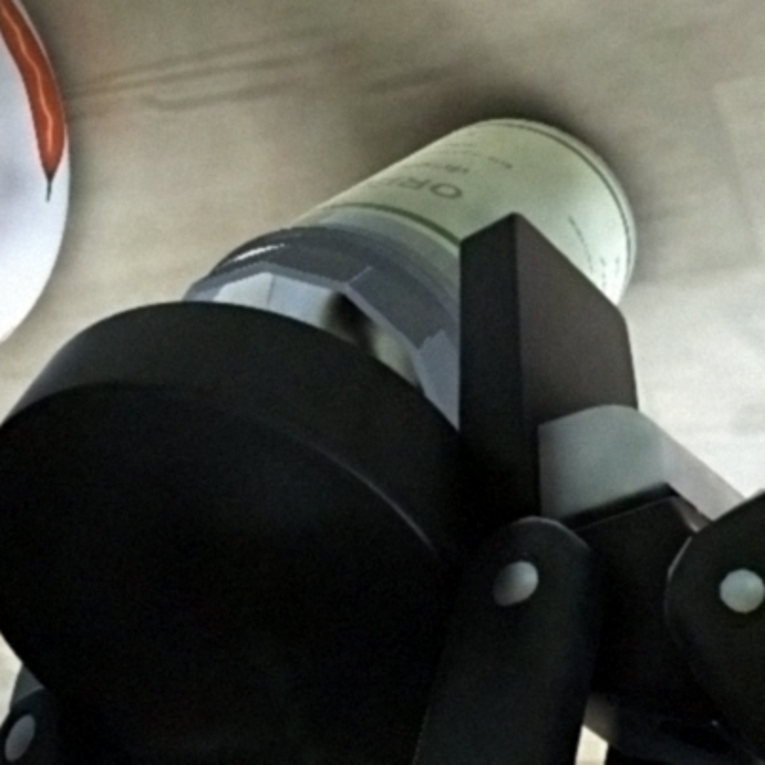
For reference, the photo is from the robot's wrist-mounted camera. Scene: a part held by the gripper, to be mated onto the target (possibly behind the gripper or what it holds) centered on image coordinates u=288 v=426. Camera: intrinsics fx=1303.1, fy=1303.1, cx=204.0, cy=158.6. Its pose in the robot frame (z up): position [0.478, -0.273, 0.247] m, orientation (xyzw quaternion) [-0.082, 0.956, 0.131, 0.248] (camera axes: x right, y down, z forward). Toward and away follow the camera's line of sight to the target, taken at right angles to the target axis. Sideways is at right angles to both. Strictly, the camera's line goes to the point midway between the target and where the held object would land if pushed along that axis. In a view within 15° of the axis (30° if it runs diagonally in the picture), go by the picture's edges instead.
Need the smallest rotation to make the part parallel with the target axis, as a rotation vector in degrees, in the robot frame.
[13, 9, 0]
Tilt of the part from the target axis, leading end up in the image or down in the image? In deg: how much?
up, 15 degrees
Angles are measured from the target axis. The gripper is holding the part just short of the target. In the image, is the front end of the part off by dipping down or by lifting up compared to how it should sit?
up
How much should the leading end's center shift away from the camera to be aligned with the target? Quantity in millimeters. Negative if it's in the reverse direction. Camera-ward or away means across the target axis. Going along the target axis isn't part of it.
15.7
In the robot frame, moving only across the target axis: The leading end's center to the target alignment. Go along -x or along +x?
+x
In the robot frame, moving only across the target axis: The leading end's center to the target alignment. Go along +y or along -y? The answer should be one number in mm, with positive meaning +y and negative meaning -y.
10.3
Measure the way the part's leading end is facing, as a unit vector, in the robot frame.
[0.16, -0.22, -0.96]
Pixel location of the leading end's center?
(252, 513)
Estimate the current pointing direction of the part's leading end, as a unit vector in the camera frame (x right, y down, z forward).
[0.36, -0.45, 0.82]
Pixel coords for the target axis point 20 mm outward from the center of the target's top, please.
(212, 491)
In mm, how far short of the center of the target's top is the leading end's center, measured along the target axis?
36.4 mm
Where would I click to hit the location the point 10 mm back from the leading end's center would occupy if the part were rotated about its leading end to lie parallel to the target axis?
(202, 560)
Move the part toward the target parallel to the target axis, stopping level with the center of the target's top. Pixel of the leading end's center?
(389, 383)
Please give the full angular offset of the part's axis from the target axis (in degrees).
16 degrees
